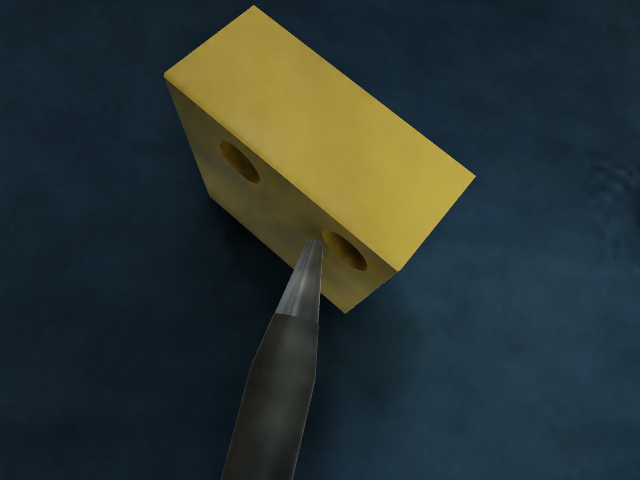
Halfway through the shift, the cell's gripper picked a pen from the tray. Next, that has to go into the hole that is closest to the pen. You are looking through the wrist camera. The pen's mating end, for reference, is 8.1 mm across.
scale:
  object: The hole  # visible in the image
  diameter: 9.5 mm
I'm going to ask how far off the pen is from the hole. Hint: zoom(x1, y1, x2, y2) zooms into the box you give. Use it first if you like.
zoom(120, 140, 450, 470)
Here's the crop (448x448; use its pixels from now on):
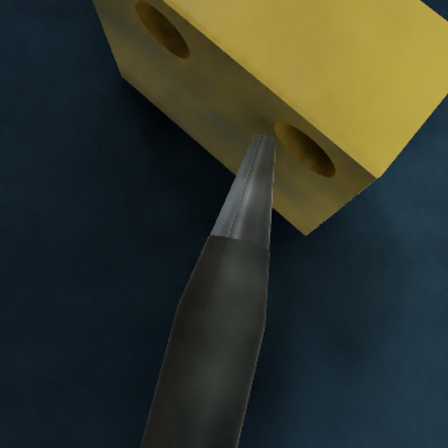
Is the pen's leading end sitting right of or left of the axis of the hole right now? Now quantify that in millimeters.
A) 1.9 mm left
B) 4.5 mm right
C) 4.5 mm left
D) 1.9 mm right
C
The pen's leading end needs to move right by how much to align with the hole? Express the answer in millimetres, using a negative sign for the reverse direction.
4.5
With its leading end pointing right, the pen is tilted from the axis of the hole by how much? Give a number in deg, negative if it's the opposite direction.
-27
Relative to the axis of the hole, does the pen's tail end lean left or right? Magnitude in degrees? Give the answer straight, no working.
right, 27 degrees
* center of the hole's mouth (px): x=304, y=150
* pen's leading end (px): x=265, y=138
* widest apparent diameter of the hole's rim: 79 px
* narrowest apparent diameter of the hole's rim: 25 px
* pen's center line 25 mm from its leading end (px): x=211, y=354
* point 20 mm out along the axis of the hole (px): x=190, y=279
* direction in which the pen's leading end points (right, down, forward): [0.22, -0.92, 0.32]
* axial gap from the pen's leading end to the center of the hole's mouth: 2.0 mm
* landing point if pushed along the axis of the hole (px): x=275, y=127
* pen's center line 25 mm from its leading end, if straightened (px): x=114, y=302
